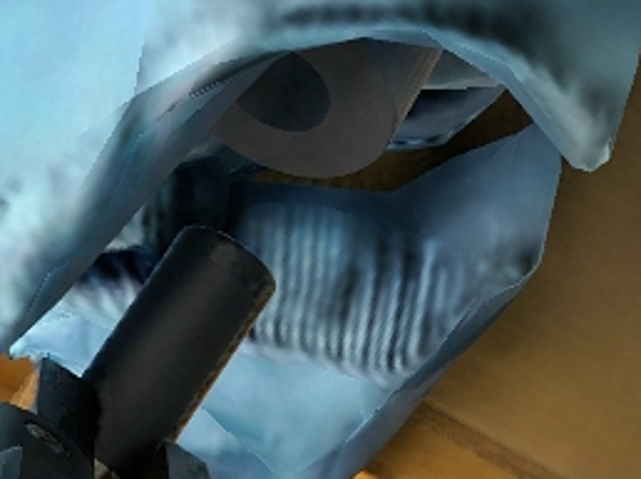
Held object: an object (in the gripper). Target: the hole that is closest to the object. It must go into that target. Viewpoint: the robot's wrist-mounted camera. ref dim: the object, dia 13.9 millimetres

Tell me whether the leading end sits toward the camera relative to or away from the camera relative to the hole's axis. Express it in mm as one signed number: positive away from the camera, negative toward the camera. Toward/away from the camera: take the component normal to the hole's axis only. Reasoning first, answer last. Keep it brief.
Leading end at [231, 256], hole at [275, 87]
Gap along the axis ≈ 28.4 mm
Pushed straight in, it lands at [325, 103]
Its miss has a component of 12.7 px toward the camera
Scale that way ≈ 4.91 px/mm
Offset = 12.7 / 4.91 = 2.6 mm
Answer: -2.6
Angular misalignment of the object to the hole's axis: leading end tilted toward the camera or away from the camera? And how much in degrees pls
Toward, 15 degrees
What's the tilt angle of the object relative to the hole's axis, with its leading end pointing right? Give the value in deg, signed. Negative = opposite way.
2
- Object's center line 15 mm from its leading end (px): [165, 353]
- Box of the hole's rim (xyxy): [221, 40, 330, 131]
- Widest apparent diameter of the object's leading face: 112 px
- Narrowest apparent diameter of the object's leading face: 35 px
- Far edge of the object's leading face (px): [222, 270]
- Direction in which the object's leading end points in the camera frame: [0.56, -0.80, 0.21]
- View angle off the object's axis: 72 degrees
